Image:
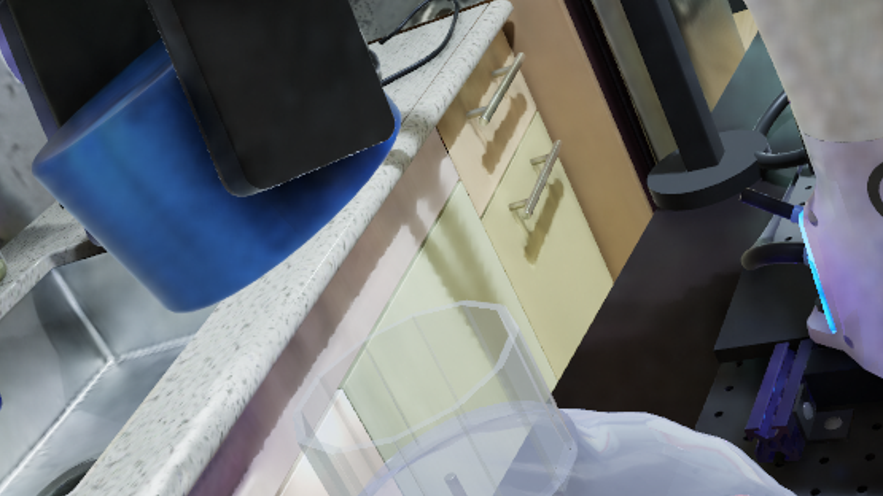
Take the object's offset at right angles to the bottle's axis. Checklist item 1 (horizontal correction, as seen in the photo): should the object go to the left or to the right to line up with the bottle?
Right
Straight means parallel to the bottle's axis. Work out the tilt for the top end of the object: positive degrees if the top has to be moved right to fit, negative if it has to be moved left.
+13°
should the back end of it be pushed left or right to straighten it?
right
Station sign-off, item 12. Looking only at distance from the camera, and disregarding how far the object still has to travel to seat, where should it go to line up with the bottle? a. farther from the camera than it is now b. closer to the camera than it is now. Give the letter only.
b
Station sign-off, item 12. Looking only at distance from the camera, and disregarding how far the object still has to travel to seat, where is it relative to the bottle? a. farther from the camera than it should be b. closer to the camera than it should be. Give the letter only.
a
